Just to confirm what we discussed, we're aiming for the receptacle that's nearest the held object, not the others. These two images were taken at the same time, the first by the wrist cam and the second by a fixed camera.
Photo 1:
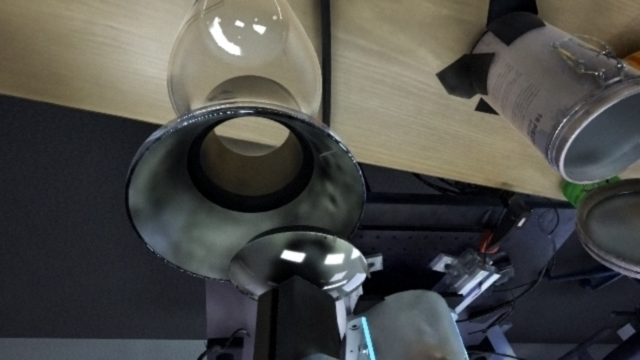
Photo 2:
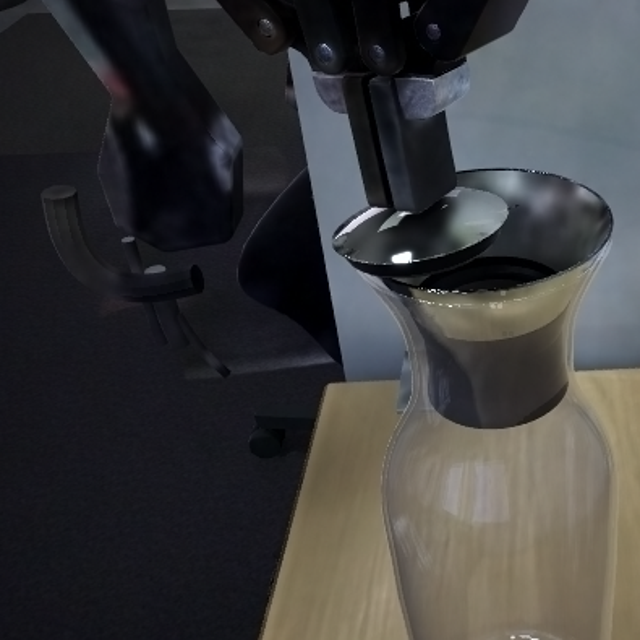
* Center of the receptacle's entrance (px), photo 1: (251,213)
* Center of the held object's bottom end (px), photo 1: (298,258)
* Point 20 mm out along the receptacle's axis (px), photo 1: (252,257)
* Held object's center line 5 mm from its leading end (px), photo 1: (298,269)
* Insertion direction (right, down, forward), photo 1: [-0.16, -0.62, 0.77]
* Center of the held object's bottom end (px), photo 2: (425,245)
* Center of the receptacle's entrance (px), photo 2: (482,224)
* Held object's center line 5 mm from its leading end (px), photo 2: (422,230)
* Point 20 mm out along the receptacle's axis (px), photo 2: (477,166)
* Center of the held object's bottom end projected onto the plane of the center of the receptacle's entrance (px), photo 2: (427,261)
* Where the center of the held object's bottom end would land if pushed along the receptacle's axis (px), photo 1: (297,248)

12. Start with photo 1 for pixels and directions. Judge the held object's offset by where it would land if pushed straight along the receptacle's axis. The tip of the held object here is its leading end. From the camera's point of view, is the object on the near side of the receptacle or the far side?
The far side.

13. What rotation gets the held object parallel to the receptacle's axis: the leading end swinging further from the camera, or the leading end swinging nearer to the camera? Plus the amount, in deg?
4 degrees further

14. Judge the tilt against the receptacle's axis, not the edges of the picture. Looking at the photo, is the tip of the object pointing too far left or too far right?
It's pointing too far right.
